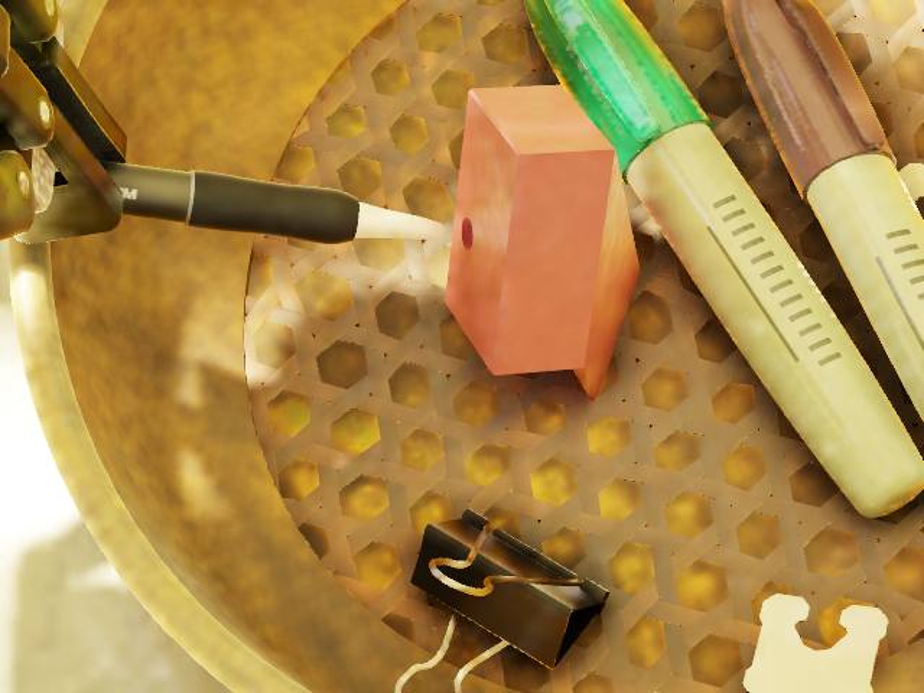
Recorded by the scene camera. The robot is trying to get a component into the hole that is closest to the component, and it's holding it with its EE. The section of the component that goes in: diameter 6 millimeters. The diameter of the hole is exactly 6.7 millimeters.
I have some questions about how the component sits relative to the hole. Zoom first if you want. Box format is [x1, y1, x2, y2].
[260, 120, 510, 370]
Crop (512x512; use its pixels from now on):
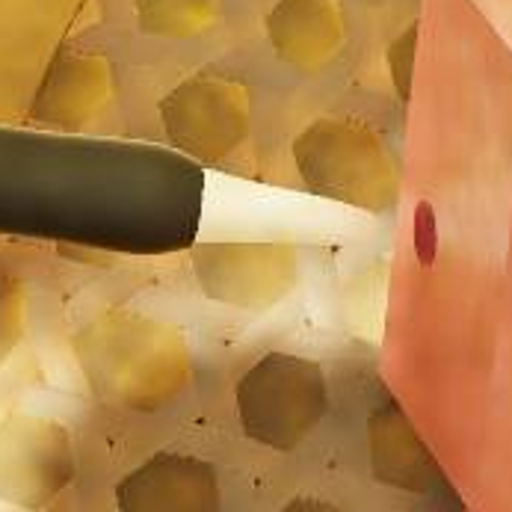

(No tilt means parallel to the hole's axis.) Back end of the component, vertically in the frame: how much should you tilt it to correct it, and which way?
10.8°, down

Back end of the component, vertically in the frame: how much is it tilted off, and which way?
10.8°, up

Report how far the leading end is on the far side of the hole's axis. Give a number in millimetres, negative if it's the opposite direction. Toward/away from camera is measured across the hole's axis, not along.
2

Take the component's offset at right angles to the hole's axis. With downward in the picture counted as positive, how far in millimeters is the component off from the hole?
-1 mm

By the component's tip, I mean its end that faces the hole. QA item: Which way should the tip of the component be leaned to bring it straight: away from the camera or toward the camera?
The tip should be leaned 6.4° away from the camera.

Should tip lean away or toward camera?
away

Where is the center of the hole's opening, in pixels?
[425, 233]

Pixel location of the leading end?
[372, 228]

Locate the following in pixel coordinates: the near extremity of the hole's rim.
[436, 232]

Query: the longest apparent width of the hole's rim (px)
70 px

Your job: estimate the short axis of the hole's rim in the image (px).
23 px

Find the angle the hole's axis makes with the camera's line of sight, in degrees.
70.6°

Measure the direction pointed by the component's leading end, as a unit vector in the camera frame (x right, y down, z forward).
[0.97, 0.12, 0.22]

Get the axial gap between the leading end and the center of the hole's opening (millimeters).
5 mm

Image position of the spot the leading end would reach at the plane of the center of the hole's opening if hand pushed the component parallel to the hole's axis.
[417, 225]

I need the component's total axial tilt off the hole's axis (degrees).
12.5°
